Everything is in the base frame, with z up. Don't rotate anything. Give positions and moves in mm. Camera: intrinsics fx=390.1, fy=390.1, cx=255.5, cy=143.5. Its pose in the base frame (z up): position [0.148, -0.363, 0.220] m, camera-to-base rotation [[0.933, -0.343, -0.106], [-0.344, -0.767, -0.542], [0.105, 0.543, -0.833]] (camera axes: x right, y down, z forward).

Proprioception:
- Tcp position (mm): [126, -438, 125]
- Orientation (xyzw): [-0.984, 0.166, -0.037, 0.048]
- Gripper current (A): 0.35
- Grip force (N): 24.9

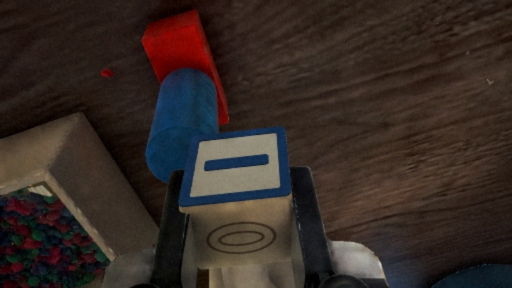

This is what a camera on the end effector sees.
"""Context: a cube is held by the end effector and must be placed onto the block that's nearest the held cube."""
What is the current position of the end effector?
[126, -438, 125]

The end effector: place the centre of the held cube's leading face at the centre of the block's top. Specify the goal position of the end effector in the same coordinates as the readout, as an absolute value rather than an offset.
[101, -441, 101]
